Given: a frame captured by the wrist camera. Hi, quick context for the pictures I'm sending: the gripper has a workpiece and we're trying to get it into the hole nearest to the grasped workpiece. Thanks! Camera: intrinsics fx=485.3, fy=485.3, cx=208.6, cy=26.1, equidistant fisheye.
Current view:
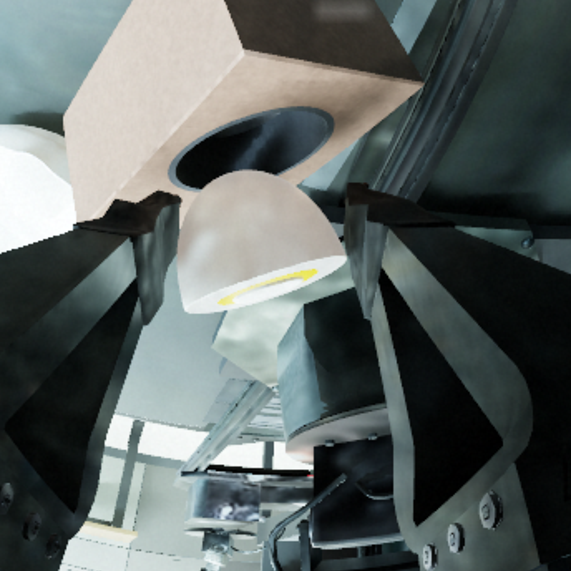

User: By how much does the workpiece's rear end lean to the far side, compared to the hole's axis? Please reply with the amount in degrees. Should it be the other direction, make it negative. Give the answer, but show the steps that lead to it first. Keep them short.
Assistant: Leading end at [230, 177]
20 mm back along its center line: [254, 253]
If it were straight, that would be at [254, 253]
The difference has a component of 0.5 px to the near side
At about 0.85 px/mm, that's 0.5 / 0.85 = 0.6 mm
Its rear end leans asin(0.6 / 20) = 2° that way, so its leading end points to the far side
So: -2
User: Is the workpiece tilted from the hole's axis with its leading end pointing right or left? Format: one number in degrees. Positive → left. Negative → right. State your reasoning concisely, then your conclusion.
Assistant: Leading end at [230, 177]
20 mm back along its center line: [254, 253]
If it were straight, that would be at [254, 253]
The difference has a component of 0.7 px right
At about 4.43 px/mm, that's 0.7 / 4.43 = 0.2 mm
Its rear end leans asin(0.2 / 20) = 1° that way, so its leading end points left
So: 1
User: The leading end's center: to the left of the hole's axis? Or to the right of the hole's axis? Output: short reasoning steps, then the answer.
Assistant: Leading end at [230, 177], hole at [253, 155]
Gap along the axis ≈ 3.6 mm
Pushed straight in, it lands at [226, 164]
Its miss has a component of 29.0 px left
Scale that way ≈ 4.07 px/mm
Offset = 29.0 / 4.07 = 7.1 mm
So: Left
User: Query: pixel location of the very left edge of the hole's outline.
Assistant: [177, 179]
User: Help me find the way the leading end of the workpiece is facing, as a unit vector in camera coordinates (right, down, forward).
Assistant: [-0.26, -0.72, 0.64]
